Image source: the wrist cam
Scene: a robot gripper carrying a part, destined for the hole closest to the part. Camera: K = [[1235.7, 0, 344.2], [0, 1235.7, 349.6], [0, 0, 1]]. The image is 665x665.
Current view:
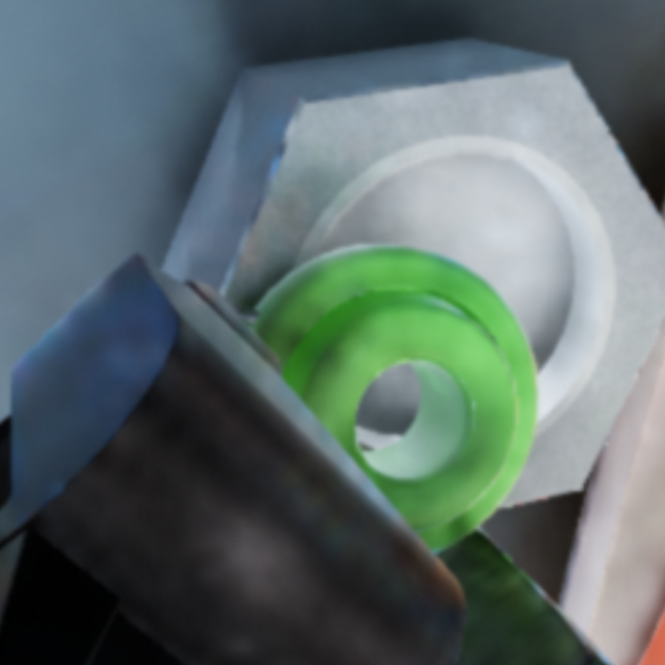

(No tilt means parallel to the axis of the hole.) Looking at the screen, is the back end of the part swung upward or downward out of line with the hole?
upward
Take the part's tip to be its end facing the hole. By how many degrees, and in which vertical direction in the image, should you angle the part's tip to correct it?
10° up
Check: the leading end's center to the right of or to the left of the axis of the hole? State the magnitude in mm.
13 mm left
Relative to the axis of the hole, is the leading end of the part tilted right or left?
left
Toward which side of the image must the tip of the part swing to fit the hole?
Right
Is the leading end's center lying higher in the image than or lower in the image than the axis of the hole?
lower
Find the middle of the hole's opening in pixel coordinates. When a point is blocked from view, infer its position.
(455, 313)
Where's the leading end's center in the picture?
(370, 399)
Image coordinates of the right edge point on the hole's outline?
(603, 299)
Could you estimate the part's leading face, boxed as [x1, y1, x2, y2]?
[218, 243, 510, 548]
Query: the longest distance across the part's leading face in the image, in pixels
311
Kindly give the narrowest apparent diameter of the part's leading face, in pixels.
286
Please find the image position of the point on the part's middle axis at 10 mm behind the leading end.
(402, 416)
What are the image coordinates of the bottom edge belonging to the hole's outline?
(450, 463)
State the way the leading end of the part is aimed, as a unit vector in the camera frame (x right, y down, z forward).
[-0.32, -0.14, 0.94]
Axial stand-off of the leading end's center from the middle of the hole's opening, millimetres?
9 mm
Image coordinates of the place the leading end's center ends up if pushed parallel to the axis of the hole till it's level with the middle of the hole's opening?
(348, 374)
